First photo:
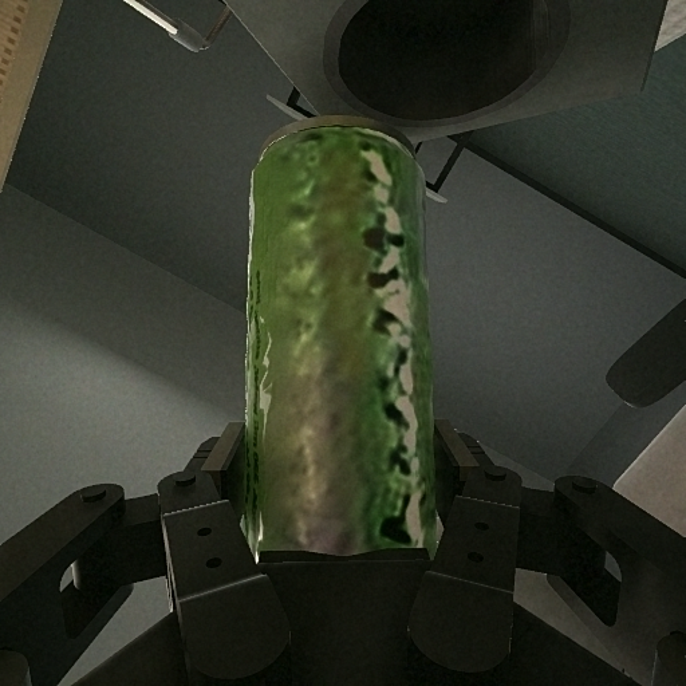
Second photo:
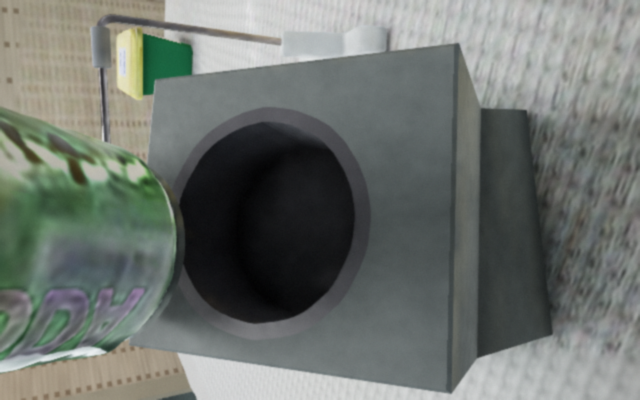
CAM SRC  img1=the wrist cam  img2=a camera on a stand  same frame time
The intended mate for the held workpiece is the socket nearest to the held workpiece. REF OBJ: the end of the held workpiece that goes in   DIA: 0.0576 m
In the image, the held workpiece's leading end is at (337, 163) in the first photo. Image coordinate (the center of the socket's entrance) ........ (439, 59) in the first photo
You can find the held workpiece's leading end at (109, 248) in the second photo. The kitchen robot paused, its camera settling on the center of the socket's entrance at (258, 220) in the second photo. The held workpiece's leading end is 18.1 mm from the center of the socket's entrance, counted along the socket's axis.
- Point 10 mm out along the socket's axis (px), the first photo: (440, 92)
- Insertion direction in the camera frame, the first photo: [0.01, -0.99, 0.12]
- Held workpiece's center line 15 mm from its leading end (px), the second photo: (65, 245)
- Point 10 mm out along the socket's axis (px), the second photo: (240, 216)
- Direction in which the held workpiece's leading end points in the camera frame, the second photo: [0.37, 0.15, 0.92]
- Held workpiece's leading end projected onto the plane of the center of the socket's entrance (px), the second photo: (154, 251)
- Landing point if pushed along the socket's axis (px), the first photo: (338, 112)
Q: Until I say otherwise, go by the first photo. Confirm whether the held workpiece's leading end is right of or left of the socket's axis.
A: Left
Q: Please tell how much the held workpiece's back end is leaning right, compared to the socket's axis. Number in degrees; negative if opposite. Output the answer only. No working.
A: 1
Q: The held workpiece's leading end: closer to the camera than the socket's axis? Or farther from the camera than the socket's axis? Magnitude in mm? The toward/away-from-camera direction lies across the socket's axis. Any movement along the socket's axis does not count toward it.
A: 22 mm farther
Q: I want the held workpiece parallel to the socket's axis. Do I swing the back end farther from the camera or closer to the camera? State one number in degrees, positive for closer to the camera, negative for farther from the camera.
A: -1
